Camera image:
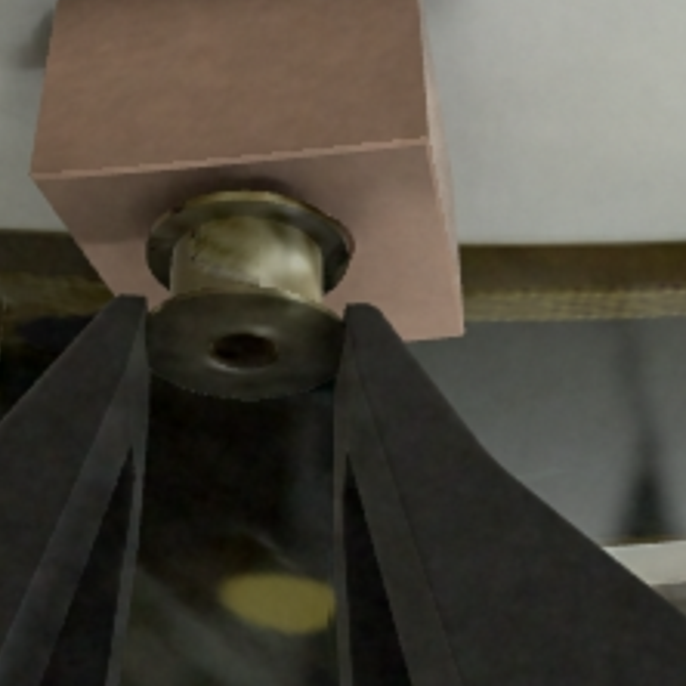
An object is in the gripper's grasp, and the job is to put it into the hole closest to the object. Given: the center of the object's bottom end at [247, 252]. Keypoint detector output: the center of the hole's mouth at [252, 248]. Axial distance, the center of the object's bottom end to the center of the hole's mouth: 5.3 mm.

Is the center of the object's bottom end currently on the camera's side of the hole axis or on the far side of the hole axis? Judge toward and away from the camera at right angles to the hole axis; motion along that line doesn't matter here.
camera's side
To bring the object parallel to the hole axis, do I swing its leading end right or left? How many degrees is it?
left, 0.3°
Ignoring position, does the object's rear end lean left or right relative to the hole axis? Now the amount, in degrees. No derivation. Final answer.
left, 0.3°
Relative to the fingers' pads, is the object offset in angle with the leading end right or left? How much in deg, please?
left, 0.3°
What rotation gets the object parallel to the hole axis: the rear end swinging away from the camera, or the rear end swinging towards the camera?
away
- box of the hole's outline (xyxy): [149, 197, 355, 293]
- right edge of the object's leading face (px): [348, 255]
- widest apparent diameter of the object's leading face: 202 px
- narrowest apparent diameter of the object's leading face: 114 px
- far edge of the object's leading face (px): [246, 306]
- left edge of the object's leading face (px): [146, 248]
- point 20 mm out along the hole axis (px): [247, 419]
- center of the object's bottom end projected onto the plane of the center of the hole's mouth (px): [249, 207]
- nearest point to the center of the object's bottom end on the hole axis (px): [250, 291]
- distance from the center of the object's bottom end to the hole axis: 9.2 mm
